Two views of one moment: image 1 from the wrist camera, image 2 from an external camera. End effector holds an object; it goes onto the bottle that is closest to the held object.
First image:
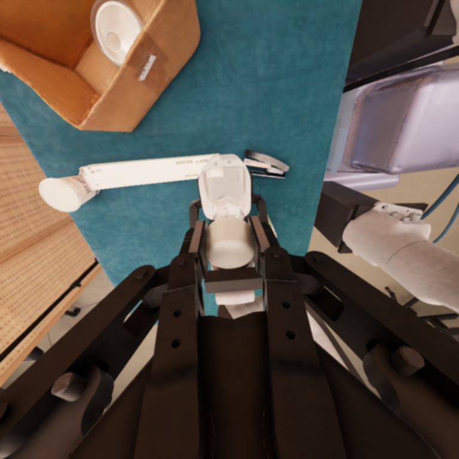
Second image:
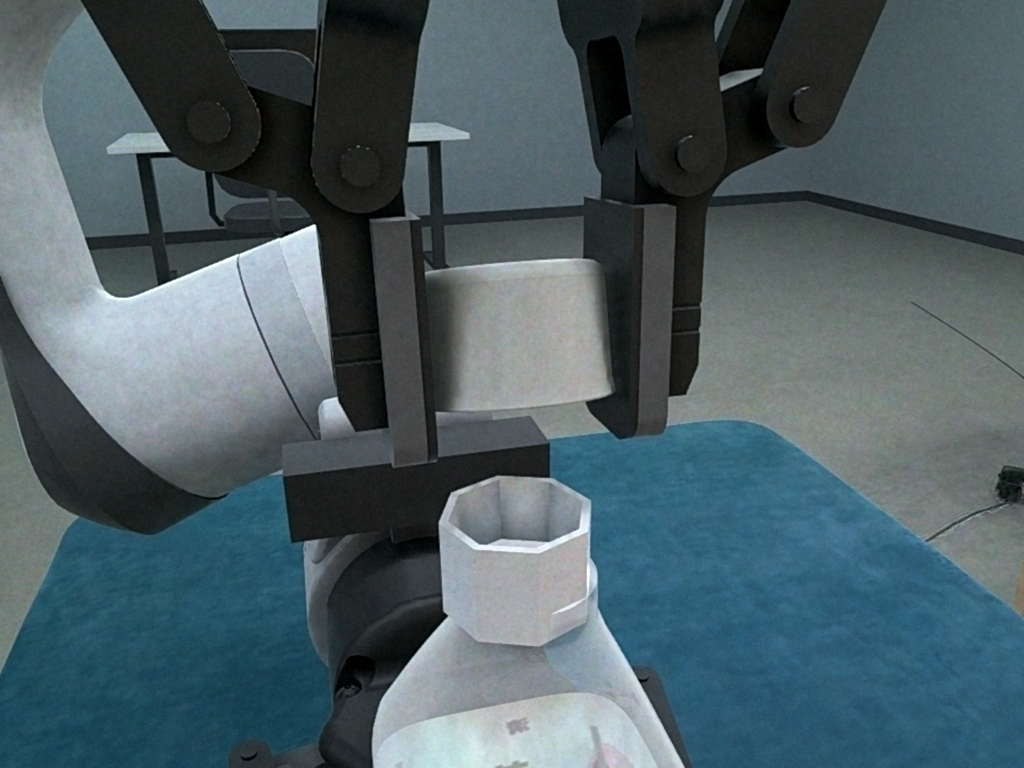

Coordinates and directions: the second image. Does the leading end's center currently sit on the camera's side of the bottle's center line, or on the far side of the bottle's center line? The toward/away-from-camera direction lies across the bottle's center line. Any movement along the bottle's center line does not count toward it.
Far side
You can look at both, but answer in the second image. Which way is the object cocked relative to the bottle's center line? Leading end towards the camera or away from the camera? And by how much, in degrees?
Towards, 16 degrees
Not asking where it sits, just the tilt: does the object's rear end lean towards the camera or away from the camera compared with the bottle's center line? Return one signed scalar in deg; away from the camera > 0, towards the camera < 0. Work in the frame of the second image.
16
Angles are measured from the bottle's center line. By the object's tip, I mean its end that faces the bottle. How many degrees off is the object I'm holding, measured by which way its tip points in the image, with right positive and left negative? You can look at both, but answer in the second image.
4°
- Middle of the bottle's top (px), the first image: [228, 217]
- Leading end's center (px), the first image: [228, 233]
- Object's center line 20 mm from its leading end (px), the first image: [230, 255]
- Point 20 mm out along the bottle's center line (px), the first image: [229, 229]
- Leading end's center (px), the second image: [516, 398]
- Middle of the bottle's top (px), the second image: [516, 510]
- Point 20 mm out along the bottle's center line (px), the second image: [515, 401]
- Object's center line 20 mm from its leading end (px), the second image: [506, 275]
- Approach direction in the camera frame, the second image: [0.01, 0.93, 0.36]
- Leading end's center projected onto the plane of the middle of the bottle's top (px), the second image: [517, 501]
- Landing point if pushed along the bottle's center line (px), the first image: [227, 221]
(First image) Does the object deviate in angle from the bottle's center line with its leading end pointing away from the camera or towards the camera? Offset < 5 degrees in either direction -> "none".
Towards
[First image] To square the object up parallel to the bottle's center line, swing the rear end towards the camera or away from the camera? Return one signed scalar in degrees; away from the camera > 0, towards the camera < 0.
-17
